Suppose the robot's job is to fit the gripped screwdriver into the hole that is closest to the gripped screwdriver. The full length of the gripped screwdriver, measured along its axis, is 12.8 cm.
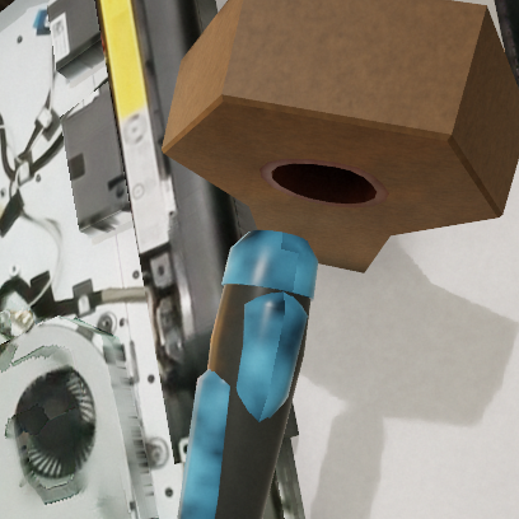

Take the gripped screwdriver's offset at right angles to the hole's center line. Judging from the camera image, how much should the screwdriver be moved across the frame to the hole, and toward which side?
5.2 mm toward the right
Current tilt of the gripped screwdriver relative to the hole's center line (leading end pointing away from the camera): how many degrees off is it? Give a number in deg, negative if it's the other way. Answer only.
-1
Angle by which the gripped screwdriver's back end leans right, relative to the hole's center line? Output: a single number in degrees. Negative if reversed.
3
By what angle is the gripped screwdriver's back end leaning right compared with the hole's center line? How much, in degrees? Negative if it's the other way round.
3
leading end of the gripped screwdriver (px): [277, 237]
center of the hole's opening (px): [324, 184]
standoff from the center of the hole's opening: 9.8 mm
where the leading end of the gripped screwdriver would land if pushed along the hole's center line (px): [292, 177]
